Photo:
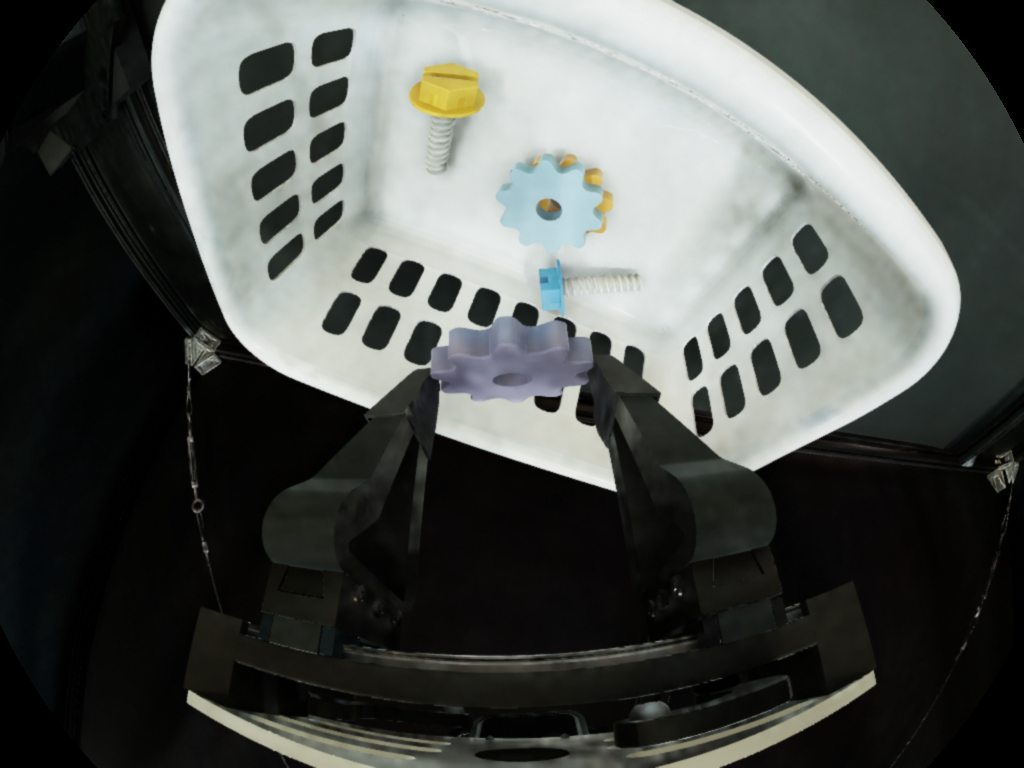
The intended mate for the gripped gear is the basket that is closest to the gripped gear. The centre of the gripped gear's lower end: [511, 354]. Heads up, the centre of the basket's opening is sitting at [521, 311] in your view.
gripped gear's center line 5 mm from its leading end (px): [512, 368]
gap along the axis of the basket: 10.2 mm
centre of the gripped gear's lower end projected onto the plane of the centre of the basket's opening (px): [518, 332]
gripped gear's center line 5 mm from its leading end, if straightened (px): [508, 366]
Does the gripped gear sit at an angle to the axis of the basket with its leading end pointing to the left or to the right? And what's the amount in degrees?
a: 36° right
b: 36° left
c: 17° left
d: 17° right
c
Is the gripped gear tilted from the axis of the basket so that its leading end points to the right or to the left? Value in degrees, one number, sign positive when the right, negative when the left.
-17
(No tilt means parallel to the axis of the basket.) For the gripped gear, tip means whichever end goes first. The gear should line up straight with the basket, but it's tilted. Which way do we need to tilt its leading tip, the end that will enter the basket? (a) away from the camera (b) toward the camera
a
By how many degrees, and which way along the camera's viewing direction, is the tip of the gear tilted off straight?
12° toward the camera
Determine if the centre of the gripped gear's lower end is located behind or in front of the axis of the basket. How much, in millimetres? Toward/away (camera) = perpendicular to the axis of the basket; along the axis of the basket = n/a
10.8 mm behind
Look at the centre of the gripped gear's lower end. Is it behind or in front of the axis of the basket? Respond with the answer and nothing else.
behind
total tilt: 21°
